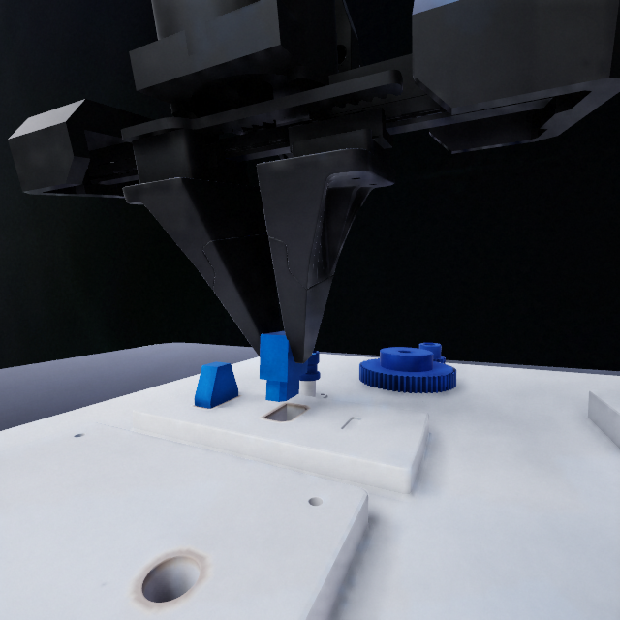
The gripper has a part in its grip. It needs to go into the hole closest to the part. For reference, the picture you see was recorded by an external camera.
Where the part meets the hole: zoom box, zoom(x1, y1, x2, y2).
zoom(200, 300, 350, 450)
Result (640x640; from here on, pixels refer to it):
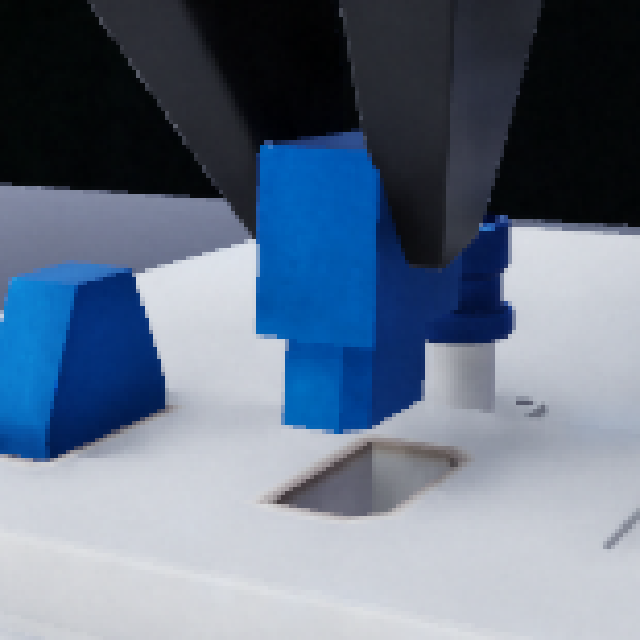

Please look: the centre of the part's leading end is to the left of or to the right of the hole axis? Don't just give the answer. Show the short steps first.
Bottom at [360, 409], hole at [373, 476]
Gap along the axis ≈ 7.5 mm
Pushed straight in, it lands at [361, 486]
Its miss has a component of 12.3 px left
Scale that way ≈ 10.34 px/mm
Offset = 12.3 / 10.34 = 1.2 mm
Final answer: Left

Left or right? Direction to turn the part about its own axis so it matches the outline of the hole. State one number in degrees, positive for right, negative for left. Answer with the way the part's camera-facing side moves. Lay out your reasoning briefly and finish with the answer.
Across its bottom, its midline runs from [323, 404] to [398, 414]
Matched to the hole, that would run from [324, 403] to [396, 415]
So it's rolled about 3° right
Final answer: -3

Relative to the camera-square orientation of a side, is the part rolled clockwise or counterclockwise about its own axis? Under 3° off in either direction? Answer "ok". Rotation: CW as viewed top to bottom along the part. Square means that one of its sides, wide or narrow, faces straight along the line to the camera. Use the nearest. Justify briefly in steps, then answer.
Across its bottom, its midline runs from [323, 404] to [398, 414]
Square to the camera, that would run from [319, 409] to [401, 409]
So it's rolled about 26° clockwise
Final answer: Clockwise

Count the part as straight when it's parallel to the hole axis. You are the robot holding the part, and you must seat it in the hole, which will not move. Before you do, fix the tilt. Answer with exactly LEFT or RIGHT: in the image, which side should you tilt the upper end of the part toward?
LEFT

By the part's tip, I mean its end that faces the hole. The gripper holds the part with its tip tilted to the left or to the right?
The tip is tilted to the left.
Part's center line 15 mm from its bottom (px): [364, 253]
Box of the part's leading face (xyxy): [286, 385, 420, 433]
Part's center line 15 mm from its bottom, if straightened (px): [359, 254]
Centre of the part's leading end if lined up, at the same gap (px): [372, 401]
